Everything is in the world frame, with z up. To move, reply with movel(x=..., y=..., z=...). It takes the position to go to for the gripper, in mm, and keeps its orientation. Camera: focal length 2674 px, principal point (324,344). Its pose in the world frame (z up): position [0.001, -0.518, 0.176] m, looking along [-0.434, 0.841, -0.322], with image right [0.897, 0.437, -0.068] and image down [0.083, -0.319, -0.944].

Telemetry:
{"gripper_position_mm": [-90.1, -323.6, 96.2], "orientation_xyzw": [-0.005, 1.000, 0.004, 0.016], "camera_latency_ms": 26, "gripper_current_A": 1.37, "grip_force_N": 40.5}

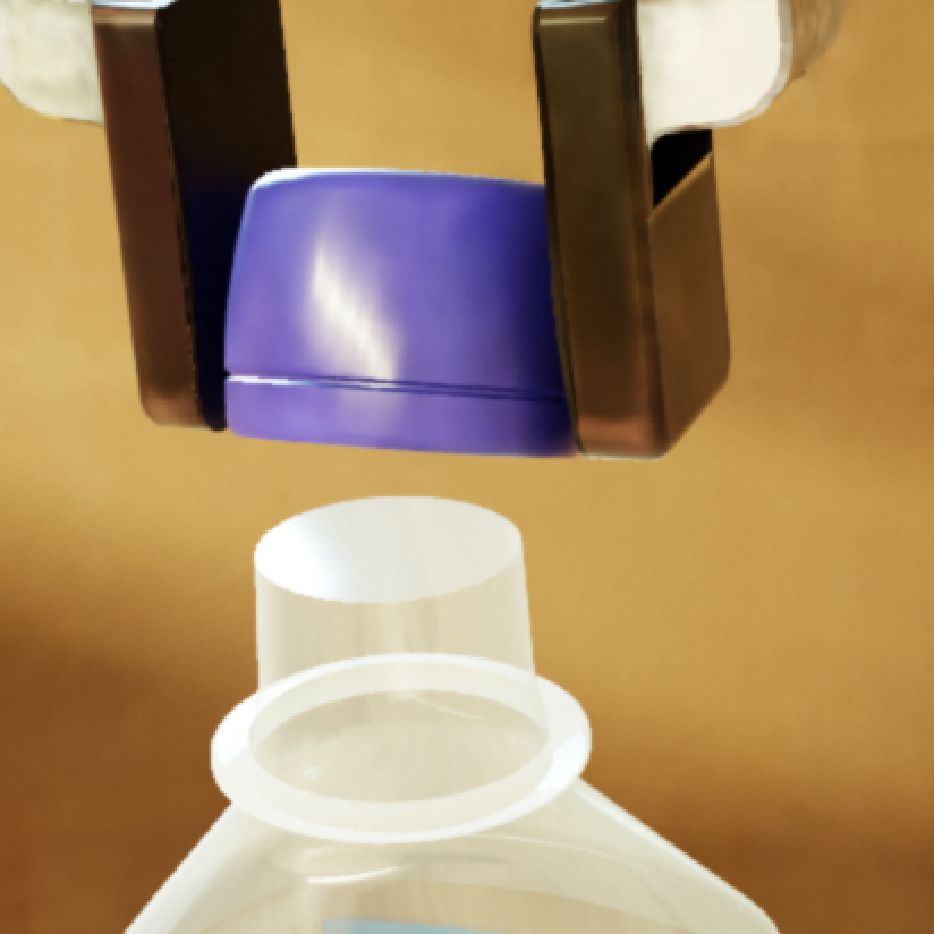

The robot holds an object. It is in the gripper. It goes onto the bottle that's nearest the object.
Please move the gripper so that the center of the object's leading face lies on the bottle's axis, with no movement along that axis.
movel(x=-92.1, y=-323.7, z=96.2)
